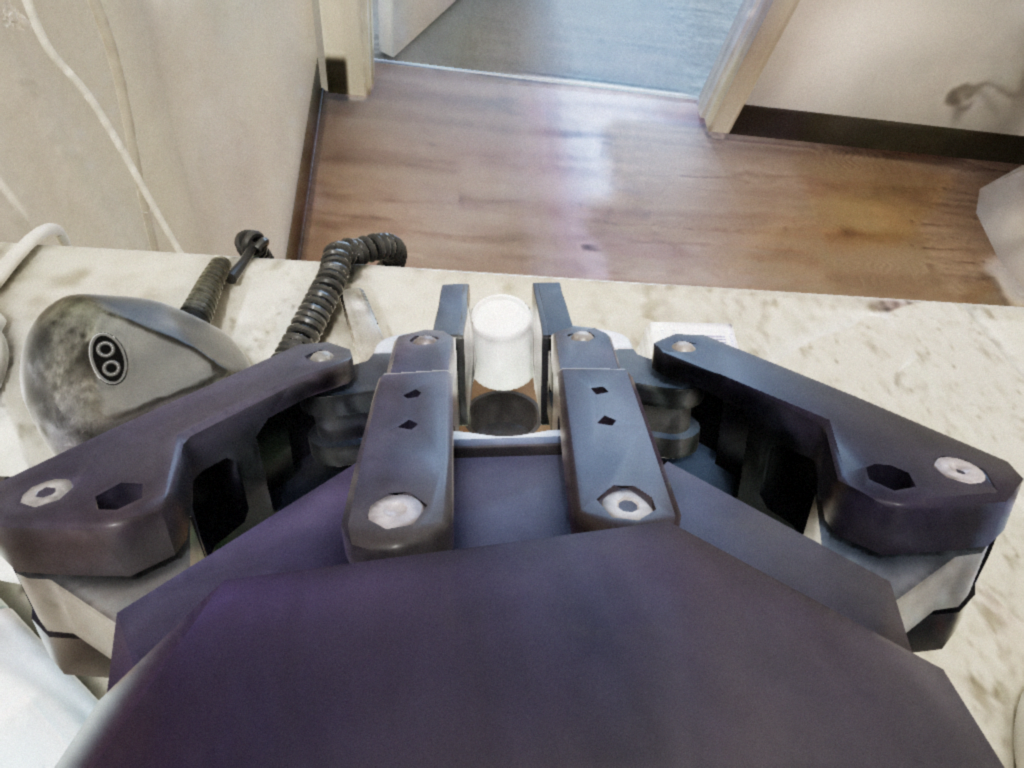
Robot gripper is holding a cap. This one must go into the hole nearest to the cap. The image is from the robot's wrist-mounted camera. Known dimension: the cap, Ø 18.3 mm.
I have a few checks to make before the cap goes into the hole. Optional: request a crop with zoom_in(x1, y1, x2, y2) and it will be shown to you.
zoom_in(410, 260, 620, 470)
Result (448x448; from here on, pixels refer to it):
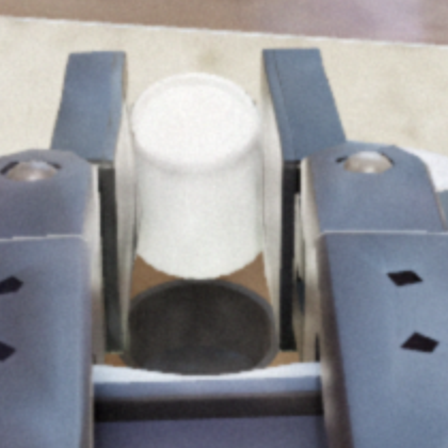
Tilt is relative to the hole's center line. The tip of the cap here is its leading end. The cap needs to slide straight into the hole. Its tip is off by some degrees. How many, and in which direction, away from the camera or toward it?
15 degrees, away from the camera.
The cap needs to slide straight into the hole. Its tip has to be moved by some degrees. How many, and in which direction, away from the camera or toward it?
15 degrees, toward the camera.
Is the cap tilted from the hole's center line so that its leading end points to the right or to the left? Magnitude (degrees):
0°
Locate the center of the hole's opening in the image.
[197, 331]
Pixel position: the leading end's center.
[198, 223]
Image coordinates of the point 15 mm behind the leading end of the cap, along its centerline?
[195, 144]
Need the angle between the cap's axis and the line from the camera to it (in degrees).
37°
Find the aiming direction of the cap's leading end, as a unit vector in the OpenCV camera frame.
[0.01, 0.58, 0.81]
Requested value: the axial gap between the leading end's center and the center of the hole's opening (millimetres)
18.1 mm
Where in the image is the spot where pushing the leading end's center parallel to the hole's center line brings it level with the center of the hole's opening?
[200, 330]
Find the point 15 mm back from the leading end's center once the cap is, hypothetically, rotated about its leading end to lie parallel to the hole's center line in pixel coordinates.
[195, 122]
